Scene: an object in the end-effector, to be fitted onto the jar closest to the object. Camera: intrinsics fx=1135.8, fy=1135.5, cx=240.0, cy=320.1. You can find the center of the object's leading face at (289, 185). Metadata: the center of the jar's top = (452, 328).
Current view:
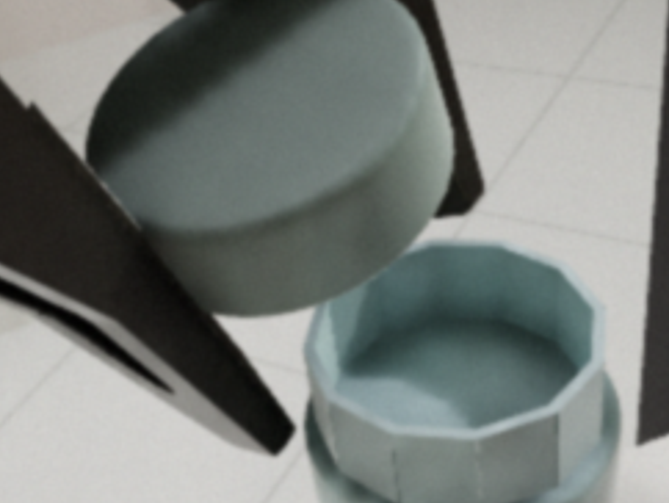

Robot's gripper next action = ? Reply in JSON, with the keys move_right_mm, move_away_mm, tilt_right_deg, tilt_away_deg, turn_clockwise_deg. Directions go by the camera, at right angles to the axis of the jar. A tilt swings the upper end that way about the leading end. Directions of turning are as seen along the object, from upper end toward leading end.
{"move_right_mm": 17.5, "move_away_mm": -15.4, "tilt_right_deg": 11, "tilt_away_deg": 12, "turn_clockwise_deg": 0}
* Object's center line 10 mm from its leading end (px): (262, 129)
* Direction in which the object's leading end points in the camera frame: [0.35, 0.56, 0.75]
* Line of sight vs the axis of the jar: 48°
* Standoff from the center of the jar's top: 13.5 mm
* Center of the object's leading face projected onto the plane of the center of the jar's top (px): (304, 268)
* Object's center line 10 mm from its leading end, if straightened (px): (276, 116)
